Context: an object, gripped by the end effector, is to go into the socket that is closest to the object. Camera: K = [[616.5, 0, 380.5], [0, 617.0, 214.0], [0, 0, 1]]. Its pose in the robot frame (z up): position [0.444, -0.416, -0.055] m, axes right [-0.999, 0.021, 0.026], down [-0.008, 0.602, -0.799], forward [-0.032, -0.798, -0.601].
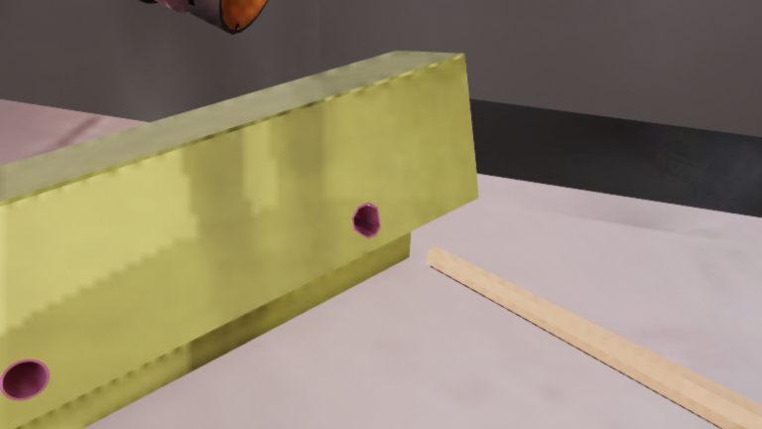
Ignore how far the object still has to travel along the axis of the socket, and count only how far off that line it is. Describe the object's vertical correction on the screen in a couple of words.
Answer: Move it up
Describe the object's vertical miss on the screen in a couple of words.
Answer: Too far down
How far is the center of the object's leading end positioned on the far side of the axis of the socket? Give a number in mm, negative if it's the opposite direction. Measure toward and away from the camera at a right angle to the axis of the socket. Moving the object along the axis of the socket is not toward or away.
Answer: 4.7
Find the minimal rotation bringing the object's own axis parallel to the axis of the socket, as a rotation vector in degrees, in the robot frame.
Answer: [3, 2, 1]
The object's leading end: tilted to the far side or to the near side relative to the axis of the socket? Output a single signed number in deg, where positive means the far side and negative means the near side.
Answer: -2
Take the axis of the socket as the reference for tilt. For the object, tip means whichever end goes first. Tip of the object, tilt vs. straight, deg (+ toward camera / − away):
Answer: 2°
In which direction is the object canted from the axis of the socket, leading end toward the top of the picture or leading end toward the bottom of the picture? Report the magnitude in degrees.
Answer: Up, 4°
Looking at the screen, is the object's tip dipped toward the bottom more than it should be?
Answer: No
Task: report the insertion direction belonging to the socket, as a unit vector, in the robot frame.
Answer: [0.58, -0.76, -0.29]
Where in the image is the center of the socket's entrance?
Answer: (366, 221)
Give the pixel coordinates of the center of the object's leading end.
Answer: (433, 258)
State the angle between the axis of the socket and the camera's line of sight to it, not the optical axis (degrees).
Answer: 39°
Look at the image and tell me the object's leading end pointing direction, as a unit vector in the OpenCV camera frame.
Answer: [-0.60, -0.30, 0.74]
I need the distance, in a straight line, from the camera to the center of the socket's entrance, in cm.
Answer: 14.8 cm
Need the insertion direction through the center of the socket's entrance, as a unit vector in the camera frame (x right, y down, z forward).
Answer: [-0.61, -0.23, 0.76]
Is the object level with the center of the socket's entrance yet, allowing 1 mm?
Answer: No
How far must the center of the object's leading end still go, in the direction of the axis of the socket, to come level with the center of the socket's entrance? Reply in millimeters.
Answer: 20.4 mm
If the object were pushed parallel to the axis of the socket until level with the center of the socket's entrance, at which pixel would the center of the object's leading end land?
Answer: (377, 234)
